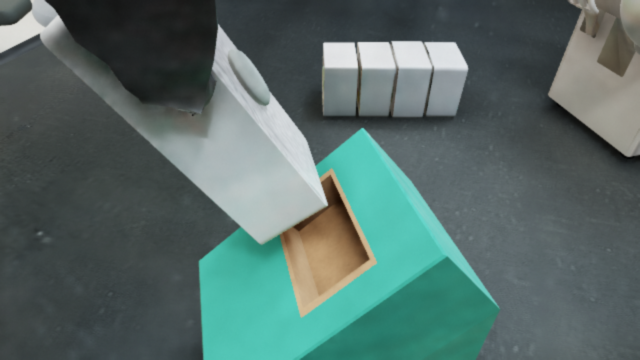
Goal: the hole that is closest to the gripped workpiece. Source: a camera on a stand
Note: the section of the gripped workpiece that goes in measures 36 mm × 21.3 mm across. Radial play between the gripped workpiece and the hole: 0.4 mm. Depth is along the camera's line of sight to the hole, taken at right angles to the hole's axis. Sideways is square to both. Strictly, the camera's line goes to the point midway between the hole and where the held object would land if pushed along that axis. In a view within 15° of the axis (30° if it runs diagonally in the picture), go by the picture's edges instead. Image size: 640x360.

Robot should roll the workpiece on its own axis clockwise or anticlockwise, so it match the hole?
anticlockwise
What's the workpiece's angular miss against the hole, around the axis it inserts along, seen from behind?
2.4 degrees clockwise
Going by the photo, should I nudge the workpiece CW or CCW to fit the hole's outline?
Nudge it 2.4° CCW.
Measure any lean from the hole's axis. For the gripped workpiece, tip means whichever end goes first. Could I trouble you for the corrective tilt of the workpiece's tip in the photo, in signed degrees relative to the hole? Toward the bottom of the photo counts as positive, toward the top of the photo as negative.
-7.7°
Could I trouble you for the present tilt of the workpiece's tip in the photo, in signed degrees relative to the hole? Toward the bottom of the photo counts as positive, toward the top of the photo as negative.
+7.7°
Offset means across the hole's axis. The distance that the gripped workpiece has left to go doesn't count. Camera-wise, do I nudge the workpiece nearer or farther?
nearer
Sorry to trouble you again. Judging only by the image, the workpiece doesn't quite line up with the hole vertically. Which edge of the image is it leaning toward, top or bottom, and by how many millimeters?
Top, 5.0 mm
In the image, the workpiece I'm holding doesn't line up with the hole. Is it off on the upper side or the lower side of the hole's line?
upper
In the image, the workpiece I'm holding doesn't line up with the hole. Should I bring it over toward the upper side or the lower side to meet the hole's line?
lower
